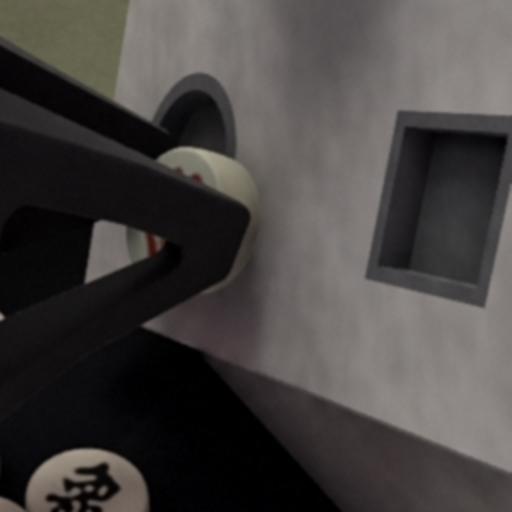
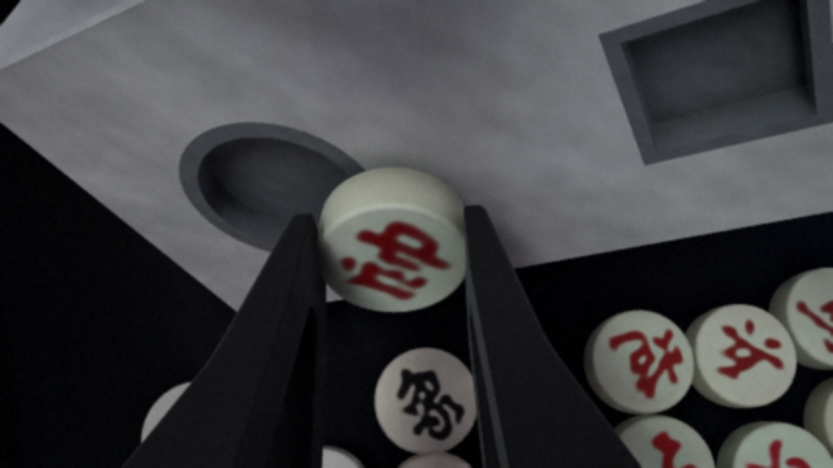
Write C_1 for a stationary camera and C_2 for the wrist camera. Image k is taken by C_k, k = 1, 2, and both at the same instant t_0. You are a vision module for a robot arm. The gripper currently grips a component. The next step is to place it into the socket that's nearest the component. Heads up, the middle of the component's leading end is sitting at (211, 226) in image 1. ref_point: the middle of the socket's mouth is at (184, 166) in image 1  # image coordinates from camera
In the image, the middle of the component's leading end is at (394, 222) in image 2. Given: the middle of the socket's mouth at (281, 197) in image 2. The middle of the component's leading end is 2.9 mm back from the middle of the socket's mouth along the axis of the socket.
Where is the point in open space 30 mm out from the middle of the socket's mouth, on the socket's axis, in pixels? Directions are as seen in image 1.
(50, 146)
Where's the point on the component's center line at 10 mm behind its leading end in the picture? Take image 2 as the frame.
(393, 261)
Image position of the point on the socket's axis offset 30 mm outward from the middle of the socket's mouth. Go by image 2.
(235, 340)
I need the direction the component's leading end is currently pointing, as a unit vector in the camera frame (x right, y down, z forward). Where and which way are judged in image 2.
[-0.01, -0.68, 0.73]
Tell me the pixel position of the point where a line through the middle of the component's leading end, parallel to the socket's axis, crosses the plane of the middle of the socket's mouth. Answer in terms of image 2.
(396, 210)
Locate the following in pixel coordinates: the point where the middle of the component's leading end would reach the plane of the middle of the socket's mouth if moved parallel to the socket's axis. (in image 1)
(223, 227)
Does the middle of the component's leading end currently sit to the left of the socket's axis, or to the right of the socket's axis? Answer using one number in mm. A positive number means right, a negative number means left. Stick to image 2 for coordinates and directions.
+21.0
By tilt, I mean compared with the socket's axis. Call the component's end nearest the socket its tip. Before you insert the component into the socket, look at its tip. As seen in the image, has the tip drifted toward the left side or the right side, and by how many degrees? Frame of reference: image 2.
The left side, 5 degrees
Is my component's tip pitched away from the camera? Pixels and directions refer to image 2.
Yes.
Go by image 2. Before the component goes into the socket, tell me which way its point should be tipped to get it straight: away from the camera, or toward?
Toward
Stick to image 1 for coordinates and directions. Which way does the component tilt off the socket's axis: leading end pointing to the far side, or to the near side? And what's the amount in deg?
Far side, 11°
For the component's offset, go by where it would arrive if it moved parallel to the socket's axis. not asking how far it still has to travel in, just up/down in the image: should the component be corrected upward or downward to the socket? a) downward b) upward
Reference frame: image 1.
b
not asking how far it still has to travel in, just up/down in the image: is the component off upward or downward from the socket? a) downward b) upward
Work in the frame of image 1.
a
